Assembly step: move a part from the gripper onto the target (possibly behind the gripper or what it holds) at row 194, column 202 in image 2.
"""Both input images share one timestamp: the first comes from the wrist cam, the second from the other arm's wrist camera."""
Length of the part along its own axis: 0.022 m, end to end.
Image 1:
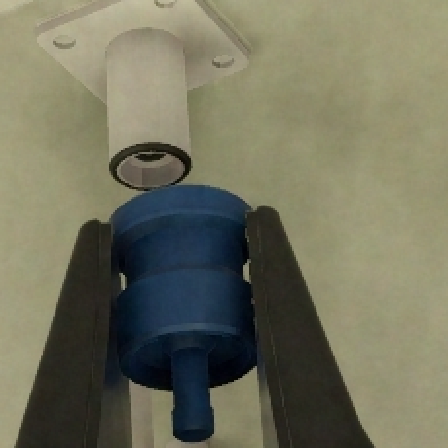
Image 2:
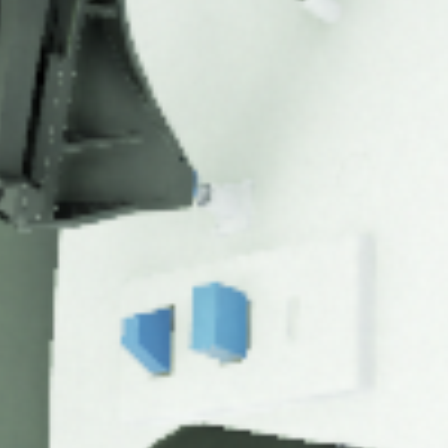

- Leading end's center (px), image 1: (181, 221)
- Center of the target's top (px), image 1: (150, 170)
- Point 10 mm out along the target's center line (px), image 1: (154, 257)
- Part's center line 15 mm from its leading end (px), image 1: (189, 360)
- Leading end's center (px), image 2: (185, 187)
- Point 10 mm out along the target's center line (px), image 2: (183, 185)
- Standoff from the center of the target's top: 6 mm
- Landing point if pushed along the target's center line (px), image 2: (198, 193)
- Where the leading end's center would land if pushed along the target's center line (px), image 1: (177, 166)
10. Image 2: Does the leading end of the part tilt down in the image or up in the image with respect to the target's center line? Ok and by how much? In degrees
1° up
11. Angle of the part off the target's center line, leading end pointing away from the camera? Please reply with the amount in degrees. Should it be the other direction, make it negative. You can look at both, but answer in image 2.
0
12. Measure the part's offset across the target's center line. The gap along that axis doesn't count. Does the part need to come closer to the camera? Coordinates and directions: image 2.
Yes.
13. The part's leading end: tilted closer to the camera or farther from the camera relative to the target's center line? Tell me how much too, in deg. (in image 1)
1° farther
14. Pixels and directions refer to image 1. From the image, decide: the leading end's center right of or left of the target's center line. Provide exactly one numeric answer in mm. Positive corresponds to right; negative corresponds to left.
+3
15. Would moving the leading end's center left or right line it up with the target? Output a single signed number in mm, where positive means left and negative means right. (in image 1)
+3
